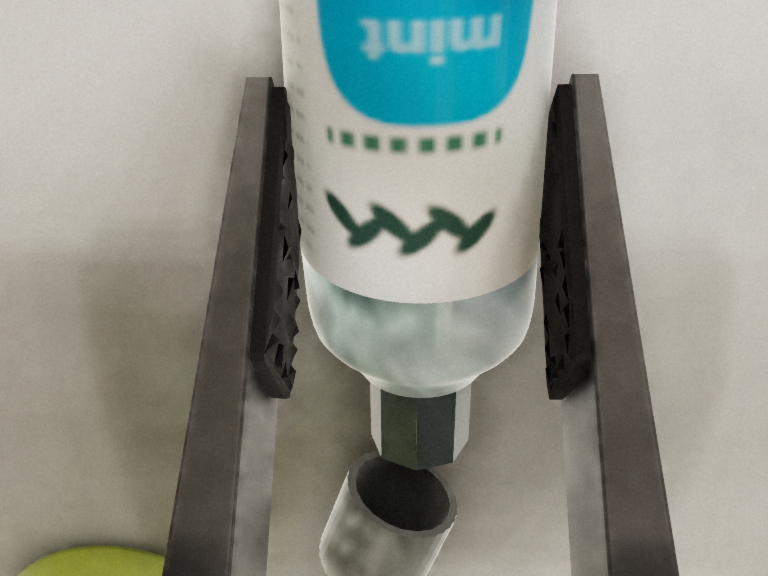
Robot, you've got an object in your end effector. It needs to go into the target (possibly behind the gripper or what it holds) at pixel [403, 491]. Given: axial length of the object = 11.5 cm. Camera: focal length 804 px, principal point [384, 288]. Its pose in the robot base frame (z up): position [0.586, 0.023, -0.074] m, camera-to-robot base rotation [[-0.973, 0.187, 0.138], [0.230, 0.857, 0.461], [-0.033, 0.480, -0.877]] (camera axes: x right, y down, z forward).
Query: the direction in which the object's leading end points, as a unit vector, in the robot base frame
[0.21, 0.98, -0.03]
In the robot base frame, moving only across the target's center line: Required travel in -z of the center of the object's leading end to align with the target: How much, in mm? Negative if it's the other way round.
0
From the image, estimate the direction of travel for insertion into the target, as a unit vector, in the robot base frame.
[0.52, 0.85, -0.01]
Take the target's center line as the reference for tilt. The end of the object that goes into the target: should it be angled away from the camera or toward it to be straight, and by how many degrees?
Toward the camera, 6.5°
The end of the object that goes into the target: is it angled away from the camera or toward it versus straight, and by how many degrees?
Away from the camera, 6.5°
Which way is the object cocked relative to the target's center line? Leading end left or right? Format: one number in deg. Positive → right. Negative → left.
18.5
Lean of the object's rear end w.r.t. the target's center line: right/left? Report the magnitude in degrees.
18.5° left
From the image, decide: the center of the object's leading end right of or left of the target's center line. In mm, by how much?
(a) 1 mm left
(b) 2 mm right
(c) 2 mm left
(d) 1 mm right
c
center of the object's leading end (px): [419, 437]
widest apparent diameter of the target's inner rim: 100 px
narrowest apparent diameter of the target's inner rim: 66 px
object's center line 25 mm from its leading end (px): [419, 334]
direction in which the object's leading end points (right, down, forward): [0.02, 0.86, 0.50]
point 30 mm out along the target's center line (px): [453, 383]
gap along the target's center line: 15 mm
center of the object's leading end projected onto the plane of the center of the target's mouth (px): [396, 488]
